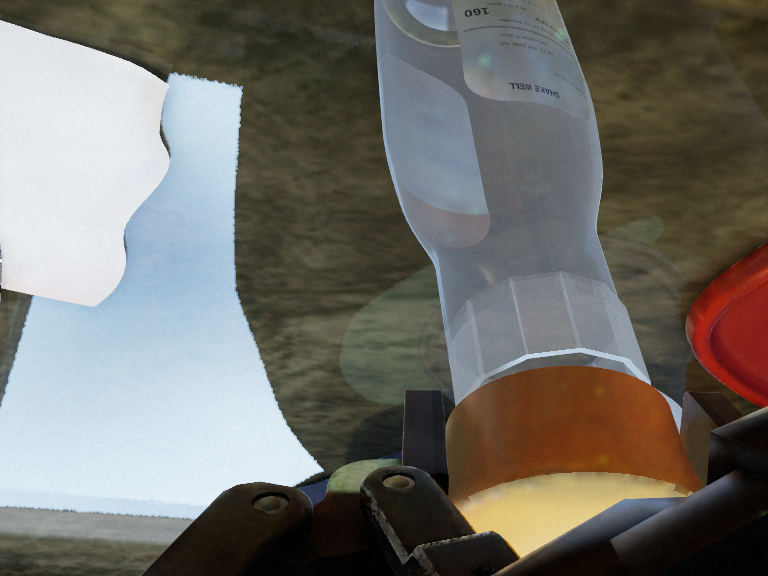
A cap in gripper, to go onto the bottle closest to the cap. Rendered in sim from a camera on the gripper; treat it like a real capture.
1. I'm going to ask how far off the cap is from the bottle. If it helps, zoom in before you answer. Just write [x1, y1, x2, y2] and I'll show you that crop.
[430, 256, 750, 576]
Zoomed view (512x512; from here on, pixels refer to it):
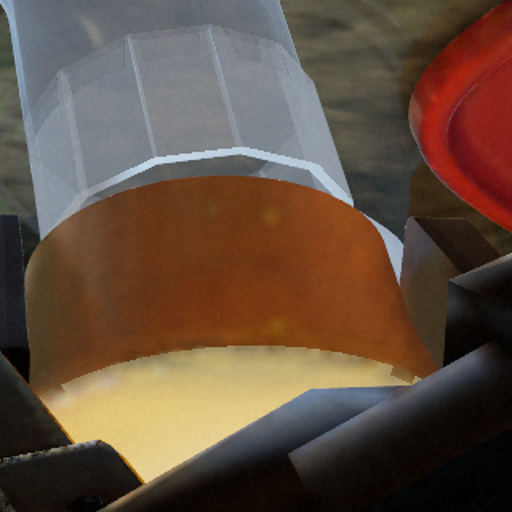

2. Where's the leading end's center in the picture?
(203, 278)

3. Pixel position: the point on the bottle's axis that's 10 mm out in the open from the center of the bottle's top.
(212, 309)

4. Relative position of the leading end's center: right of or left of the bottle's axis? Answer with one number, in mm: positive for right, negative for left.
-0.2

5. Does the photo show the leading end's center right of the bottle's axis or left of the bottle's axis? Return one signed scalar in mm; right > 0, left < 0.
-0.2

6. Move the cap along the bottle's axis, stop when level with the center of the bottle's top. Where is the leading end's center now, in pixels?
(193, 236)

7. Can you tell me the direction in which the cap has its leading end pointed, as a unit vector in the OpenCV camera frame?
[0.03, -0.76, 0.66]

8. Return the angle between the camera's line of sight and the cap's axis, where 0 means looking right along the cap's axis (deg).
59 degrees

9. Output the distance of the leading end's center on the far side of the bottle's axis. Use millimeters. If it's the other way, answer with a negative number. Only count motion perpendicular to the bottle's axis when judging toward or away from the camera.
-1.7

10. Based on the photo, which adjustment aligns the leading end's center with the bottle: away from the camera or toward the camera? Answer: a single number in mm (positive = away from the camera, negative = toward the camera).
1.7

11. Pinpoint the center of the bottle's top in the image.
(196, 243)

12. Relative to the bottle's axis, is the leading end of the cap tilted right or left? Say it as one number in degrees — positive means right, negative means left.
5

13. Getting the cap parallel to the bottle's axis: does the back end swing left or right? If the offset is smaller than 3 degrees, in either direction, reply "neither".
Right
